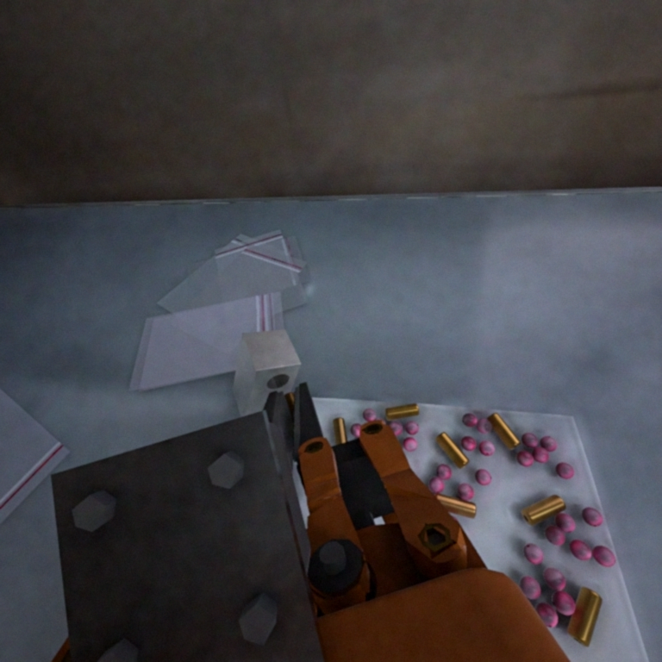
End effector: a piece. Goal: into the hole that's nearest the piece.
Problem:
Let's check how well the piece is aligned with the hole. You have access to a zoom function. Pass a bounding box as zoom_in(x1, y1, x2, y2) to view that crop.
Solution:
zoom_in(220, 350, 320, 450)
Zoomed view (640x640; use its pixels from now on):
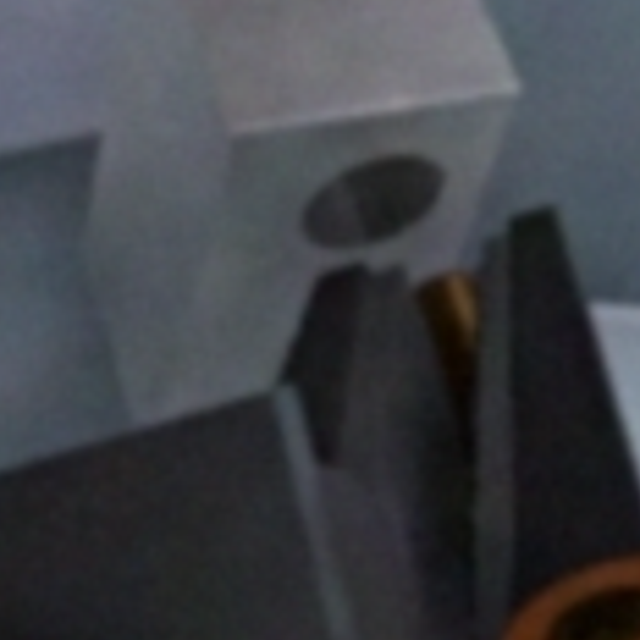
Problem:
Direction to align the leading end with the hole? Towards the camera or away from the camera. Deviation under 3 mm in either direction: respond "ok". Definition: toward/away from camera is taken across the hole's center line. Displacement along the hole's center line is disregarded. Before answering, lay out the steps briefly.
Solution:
Leading end at [437, 290], hole at [373, 202]
Gap along the axis ≈ 6.0 mm
Pushed straight in, it lands at [415, 236]
Its miss has a component of 47.3 px away from the camera
Scale that way ≈ 5.95 px/mm
Offset = 47.3 / 5.95 = 7.9 mm
Answer: towards
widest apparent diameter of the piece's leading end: 85 px
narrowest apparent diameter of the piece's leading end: 40 px
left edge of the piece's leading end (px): [398, 307]
